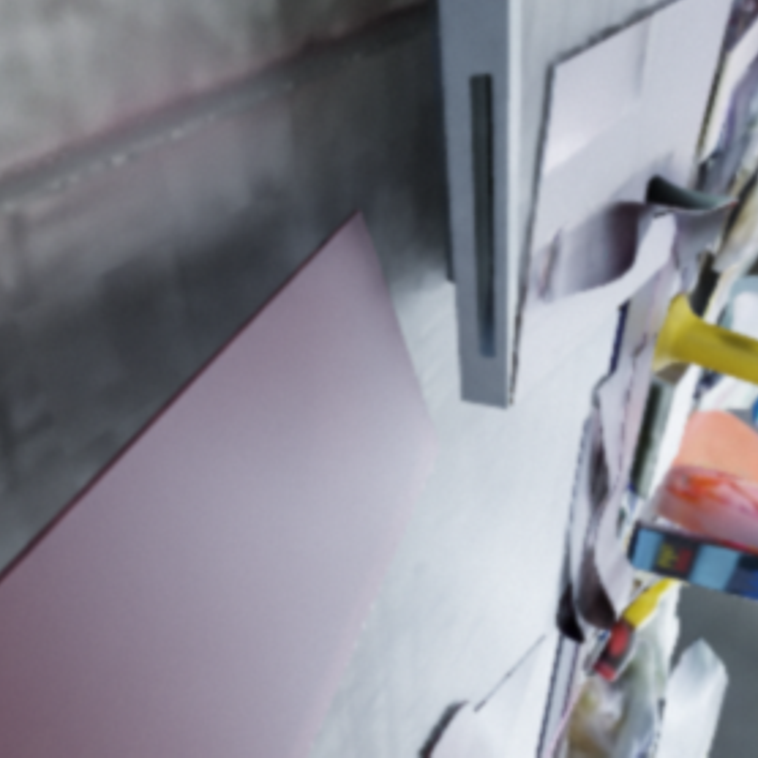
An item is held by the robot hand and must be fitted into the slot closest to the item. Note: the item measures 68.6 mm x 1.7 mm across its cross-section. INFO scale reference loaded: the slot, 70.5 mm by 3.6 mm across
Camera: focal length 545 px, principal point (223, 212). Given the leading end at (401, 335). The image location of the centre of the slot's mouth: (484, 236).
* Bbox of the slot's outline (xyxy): [469, 73, 495, 358]
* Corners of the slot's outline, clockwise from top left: (469, 75), (491, 73), (495, 358), (478, 355)
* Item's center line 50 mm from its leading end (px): (298, 501)
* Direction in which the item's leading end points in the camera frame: [0.59, -0.43, 0.68]
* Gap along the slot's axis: 7 mm
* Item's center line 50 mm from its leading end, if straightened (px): (342, 536)
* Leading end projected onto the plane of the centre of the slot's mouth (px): (406, 316)
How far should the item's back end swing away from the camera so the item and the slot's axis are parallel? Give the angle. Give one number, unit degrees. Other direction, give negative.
3.9
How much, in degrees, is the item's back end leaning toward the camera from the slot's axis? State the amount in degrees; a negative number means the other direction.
3.9
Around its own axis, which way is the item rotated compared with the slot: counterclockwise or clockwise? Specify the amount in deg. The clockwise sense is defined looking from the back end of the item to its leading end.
Counterclockwise, 12.7°
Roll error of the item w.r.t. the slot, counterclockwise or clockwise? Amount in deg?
Counterclockwise, 12.7°
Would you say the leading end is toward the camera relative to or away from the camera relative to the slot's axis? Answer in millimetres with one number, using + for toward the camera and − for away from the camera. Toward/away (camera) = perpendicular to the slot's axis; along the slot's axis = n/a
-29
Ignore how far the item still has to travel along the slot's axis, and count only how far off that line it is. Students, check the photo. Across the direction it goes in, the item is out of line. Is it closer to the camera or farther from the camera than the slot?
Farther
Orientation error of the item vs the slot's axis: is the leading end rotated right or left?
Right
